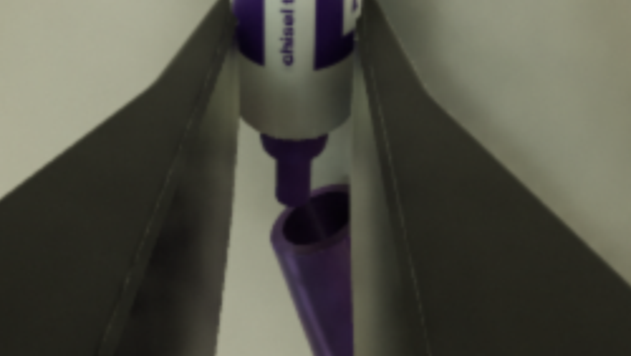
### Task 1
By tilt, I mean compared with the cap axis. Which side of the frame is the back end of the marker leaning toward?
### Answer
Right
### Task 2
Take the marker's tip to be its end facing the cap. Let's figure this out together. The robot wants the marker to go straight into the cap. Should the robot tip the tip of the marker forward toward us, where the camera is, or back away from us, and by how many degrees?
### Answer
Forward toward us, 17.7 degrees.
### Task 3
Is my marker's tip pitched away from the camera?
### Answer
Yes.
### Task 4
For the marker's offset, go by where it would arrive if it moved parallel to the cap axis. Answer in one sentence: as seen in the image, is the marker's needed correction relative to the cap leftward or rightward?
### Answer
Its needed correction is rightward.
